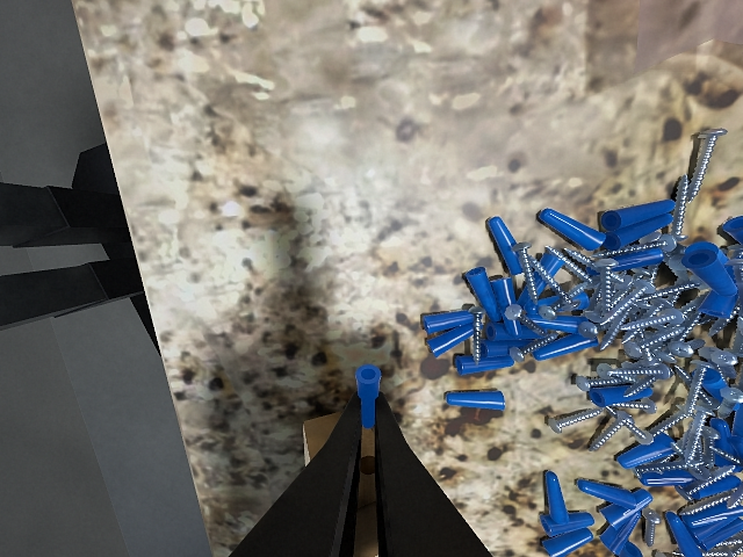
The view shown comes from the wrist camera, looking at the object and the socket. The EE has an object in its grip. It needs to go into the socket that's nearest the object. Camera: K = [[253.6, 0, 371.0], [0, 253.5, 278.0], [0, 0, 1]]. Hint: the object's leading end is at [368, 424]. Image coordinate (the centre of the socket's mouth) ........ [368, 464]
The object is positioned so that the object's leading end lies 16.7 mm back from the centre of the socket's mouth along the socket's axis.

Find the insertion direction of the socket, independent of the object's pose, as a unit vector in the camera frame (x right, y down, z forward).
[-0.01, 0.98, 0.19]

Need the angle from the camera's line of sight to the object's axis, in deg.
35

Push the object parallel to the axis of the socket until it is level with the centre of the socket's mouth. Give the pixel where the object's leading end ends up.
[368, 458]

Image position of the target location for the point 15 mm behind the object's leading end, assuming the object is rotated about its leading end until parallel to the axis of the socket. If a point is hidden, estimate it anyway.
[368, 391]

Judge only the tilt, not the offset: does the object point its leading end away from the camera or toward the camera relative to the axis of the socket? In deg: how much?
14° away

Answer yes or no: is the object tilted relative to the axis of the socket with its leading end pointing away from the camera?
yes

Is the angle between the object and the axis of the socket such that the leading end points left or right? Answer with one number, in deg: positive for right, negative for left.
0

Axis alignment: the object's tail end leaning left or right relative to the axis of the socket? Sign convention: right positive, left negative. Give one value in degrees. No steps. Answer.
0

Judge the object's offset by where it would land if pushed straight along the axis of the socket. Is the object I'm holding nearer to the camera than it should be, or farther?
It's farther than it should be.

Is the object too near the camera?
No

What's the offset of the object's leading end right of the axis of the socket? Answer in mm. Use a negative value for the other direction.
-0.3

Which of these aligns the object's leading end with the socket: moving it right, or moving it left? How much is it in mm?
0.3 mm right
